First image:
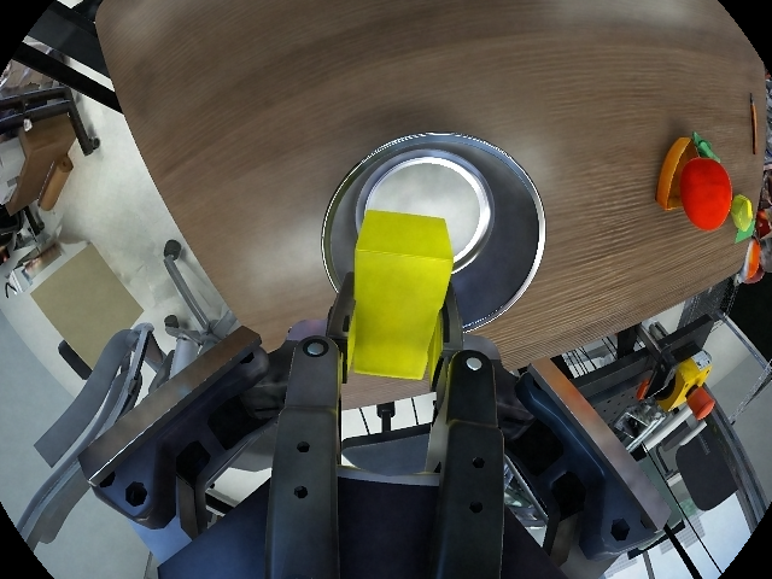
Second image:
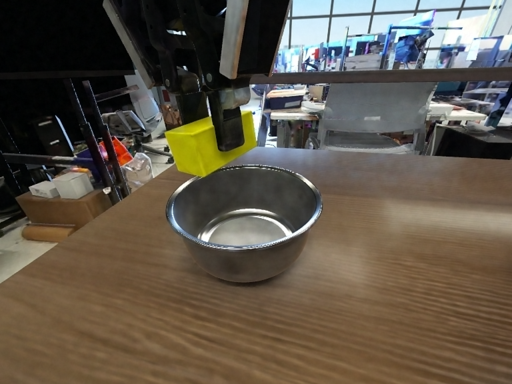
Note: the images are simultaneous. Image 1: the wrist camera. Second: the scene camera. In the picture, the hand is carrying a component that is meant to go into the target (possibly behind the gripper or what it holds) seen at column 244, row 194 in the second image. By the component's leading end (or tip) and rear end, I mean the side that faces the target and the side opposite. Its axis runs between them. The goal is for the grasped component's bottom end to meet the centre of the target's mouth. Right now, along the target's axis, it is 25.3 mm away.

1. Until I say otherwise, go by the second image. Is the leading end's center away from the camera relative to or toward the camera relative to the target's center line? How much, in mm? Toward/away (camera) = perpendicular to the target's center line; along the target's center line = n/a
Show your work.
The second image: leading end at x=220, y=158, target at x=244, y=194
The first image: leading end at x=398, y=277, target at x=439, y=252
Let g be the gap along the axis, d the offset away from the second image's camera, and s the offset to the right in the second image
s ≈ -16.3 mm
In the second image it looks 29.2 mm out along the axis: 0.86 g + 0.51 d + 0.03 s = 29.2
In the first image it looks 3.5 mm out along the axis: 0.49 g - 0.84 d - 0.24 s = 3.5
Solving: g = 25.4 mm, d = 15.3 mm
Answer: Away, 15.3 mm
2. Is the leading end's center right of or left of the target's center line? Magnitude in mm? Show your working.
Leading end at x=220, y=158, target at x=244, y=194
Gap along the axis ≈ 25.3 mm
Pushed straight in, it lands at x=223, y=186
Its miss has a component of 20.1 px left
Scale that way ≈ 1.23 px/mm
Offset = 20.1 / 1.23 = 16.3 mm
Answer: Left, 16.3 mm
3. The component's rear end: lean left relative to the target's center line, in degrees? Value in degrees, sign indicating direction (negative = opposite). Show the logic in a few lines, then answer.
Leading end at x=220, y=158
20 mm back along its center line: x=214, y=133
If it were straight, that would be at x=217, y=132
The difference has a component of 3.1 px left
At about 1.37 px/mm, that's 3.1 / 1.37 = 2.3 mm
Its rear end leans asin(2.3 / 20) = 7° that way, so its leading end points right
Answer: 7
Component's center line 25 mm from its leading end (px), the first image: x=395, y=318
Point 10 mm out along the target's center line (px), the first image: x=443, y=262
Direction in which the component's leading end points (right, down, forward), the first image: [0.07, -0.61, 0.79]
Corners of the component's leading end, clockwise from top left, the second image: x=177, y=171, x=232, y=144, x=257, y=146, x=204, y=177
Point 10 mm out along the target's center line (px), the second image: x=243, y=183
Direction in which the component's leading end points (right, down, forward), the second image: [0.14, 0.86, 0.50]
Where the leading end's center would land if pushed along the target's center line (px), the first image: x=395, y=250
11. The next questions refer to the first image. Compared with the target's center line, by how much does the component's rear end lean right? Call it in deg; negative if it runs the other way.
-6
